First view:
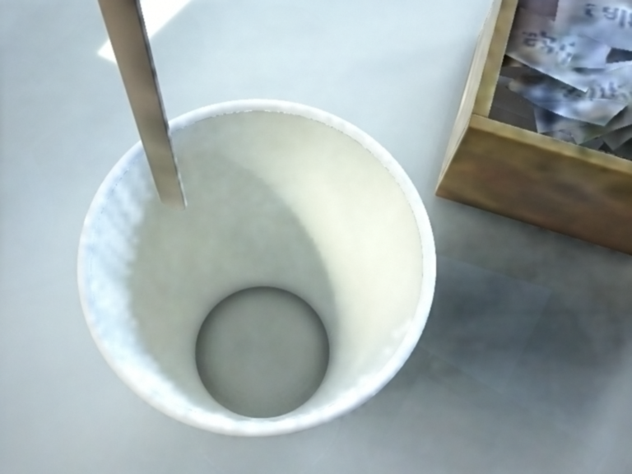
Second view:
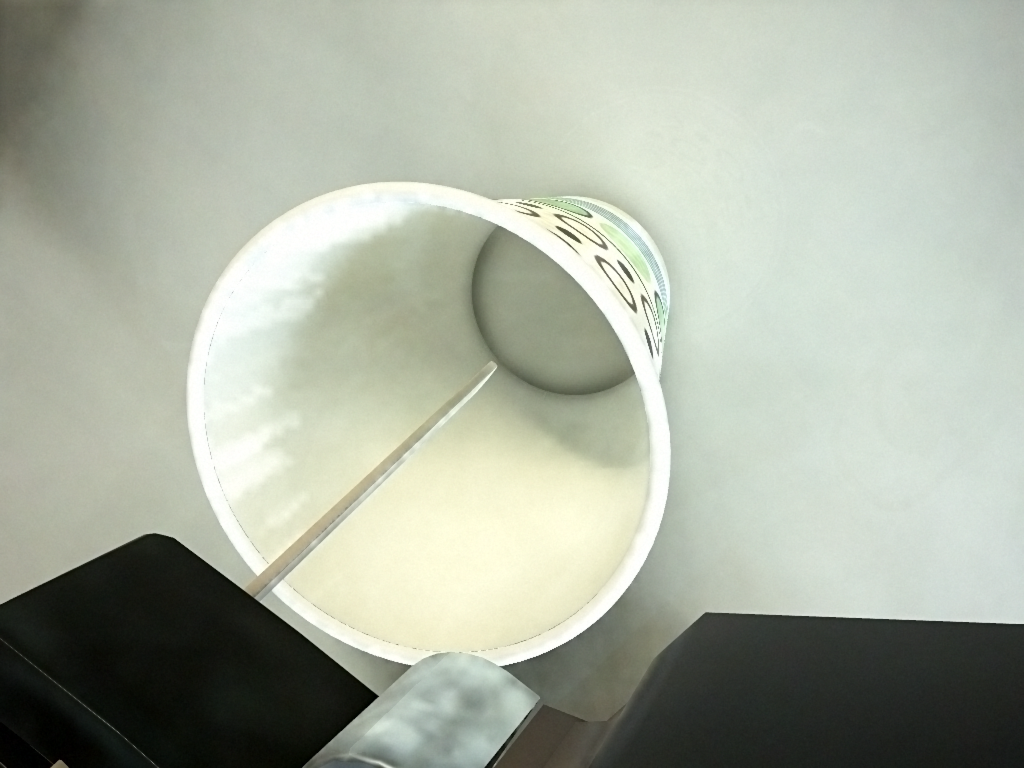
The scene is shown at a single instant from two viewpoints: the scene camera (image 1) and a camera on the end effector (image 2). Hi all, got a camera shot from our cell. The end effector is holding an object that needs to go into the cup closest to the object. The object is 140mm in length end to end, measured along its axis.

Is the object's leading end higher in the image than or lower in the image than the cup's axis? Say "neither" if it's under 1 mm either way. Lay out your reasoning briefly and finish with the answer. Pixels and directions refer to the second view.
Leading end at (487, 372), cup at (411, 442)
Gap along the axis ≈ 6.1 mm
Pushed straight in, it lands at (499, 362)
Its miss has a component of 89.1 px toward the top of the picture
Scale that way ≈ 5.74 px/mm
Offset = 89.1 / 5.74 = 15.5 mm
So: higher

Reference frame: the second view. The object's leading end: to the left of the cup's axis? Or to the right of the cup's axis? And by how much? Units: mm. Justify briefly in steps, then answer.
Leading end at (487, 372), cup at (411, 442)
Gap along the axis ≈ 6.1 mm
Pushed straight in, it lands at (499, 362)
Its miss has a component of 89.3 px to the right
Scale that way ≈ 5.75 px/mm
Offset = 89.3 / 5.75 = 15.5 mm
So: 15.5 mm right

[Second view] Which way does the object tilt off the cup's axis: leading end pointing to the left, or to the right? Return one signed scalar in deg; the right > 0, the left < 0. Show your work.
Leading end at (487, 372)
50 mm back along its center line: (359, 494)
If it were straight, that would be at (359, 491)
The difference has a component of 0.2 px to the left
At about 7.8 px/mm, that's 0.2 / 7.8 = 0.0 mm
Its rear end leans asin(0.0 / 50) = 0° that way
So: 0
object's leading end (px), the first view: (174, 207)
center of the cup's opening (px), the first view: (259, 251)
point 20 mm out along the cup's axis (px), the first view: (258, 219)
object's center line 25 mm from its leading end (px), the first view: (161, 158)
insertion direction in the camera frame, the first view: [-0.06, 0.37, 0.93]
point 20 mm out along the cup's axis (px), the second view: (364, 486)
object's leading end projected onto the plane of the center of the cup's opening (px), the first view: (177, 217)
